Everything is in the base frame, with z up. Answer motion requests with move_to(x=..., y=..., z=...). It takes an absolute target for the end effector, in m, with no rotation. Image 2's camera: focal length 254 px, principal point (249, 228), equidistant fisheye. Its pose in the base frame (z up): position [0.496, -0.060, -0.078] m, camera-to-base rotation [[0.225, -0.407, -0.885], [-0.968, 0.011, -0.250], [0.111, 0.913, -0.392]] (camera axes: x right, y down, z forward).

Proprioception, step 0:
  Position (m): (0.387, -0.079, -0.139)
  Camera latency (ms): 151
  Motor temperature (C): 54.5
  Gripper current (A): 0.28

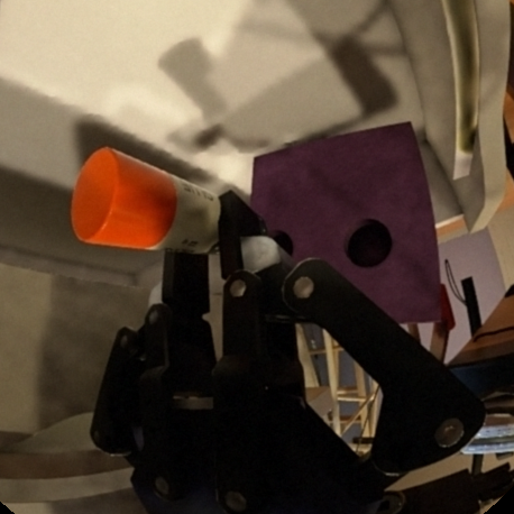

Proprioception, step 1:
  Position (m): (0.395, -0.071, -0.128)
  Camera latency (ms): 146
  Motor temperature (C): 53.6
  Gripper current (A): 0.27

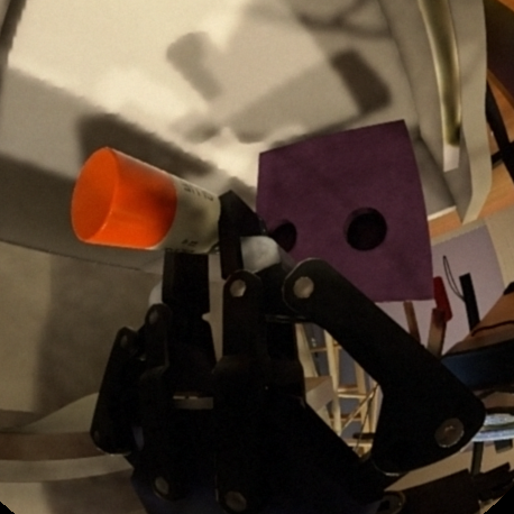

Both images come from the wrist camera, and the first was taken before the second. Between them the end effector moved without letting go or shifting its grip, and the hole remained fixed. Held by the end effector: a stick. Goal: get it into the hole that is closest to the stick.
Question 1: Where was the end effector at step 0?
(0.387, -0.079, -0.139)
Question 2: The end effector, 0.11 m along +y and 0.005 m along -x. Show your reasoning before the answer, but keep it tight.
Now at (0.395, -0.071, -0.128)
Move by (-0.005, 0.110, 0.000)
x: 0.395 - 0.005 = 0.390
y: -0.071 + 0.110 = 0.039
z: -0.128 + 0.000 = -0.128
So: move_to(x=0.390, y=0.039, z=-0.128)
